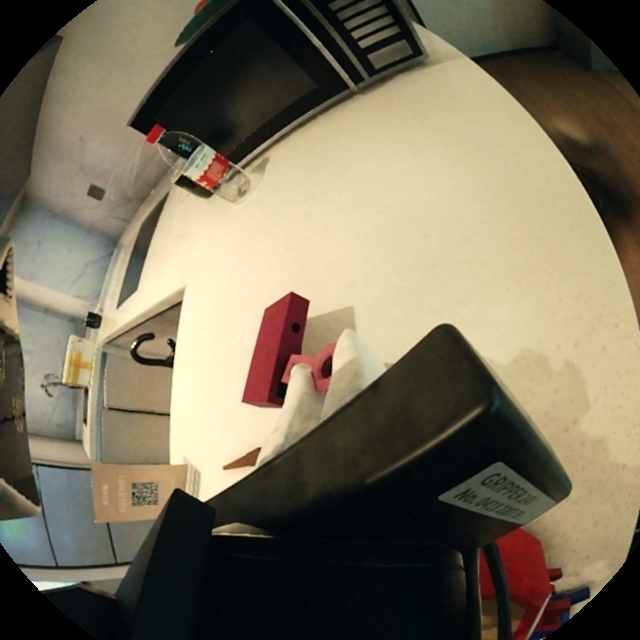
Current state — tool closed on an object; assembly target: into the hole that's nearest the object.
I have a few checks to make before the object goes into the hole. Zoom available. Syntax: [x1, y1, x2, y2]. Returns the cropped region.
[260, 330, 370, 440]
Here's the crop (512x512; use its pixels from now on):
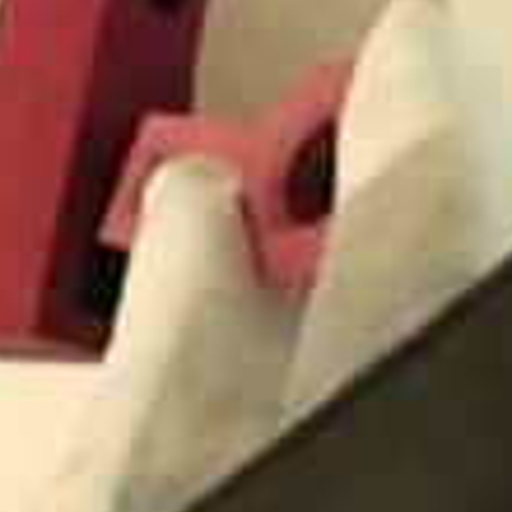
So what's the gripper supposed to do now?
Tilt the object's tail end 11° toward the top of the picture and 7° away from the viewer, pivoting on its leading end. Turn it 4° anticlockwise, as seen from its tail end. Shift the object 0.0086 m toward the bottom of the picture and 0.0049 m toward the viewer. Then guide it straight in.
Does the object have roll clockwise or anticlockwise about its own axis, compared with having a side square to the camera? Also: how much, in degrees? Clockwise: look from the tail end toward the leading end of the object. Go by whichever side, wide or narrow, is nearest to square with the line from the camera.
12° clockwise
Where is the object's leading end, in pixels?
(143, 185)
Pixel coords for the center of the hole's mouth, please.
(114, 250)
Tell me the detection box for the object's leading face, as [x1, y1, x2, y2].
[97, 113, 188, 256]
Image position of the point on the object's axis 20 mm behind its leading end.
(211, 198)
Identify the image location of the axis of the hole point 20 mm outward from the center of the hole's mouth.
(189, 238)
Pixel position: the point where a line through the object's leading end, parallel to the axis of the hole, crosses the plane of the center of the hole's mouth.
(130, 188)
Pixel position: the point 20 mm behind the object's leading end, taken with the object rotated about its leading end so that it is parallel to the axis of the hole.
(221, 167)
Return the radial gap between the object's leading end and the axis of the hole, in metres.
0.0099
